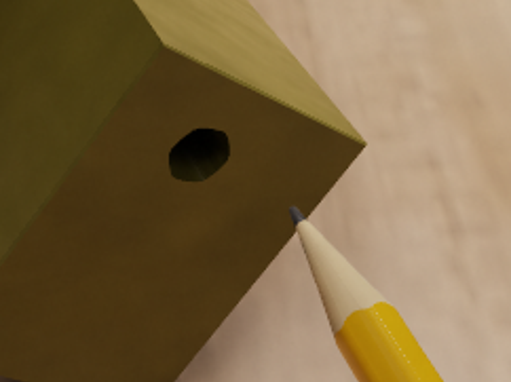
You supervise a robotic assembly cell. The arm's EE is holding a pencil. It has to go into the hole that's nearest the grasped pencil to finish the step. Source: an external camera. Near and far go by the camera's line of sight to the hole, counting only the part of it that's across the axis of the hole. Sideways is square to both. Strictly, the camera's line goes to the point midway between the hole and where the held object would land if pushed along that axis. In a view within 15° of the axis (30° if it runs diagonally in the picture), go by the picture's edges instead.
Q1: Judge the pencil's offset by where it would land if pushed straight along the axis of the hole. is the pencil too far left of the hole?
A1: no

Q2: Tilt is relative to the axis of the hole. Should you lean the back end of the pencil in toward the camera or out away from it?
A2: toward

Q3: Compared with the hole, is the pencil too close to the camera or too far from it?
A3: Too close
